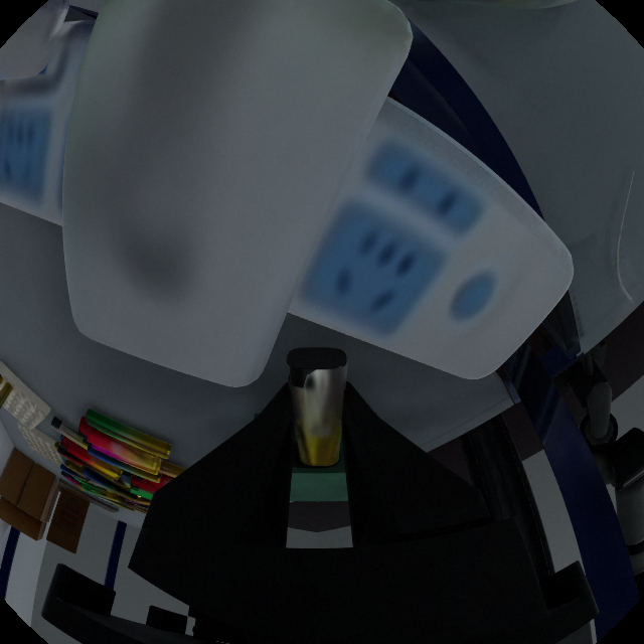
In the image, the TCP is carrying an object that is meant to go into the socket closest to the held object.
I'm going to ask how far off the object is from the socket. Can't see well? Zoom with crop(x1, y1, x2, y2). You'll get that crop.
crop(270, 350, 420, 500)
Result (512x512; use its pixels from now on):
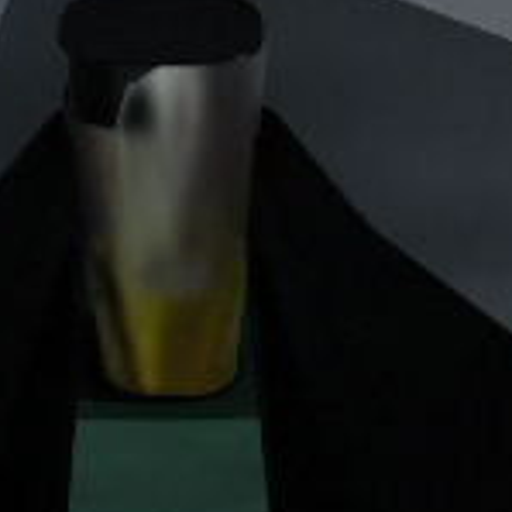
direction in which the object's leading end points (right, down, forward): [0.01, 0.78, 0.62]
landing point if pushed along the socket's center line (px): (170, 375)
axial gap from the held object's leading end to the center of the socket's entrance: 2 mm
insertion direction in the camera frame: [0.02, 0.78, 0.62]
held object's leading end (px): (170, 369)
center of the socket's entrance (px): (147, 355)
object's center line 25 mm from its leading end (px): (168, 297)
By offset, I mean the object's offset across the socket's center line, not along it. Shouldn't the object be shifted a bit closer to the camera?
No
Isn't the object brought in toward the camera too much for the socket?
Yes
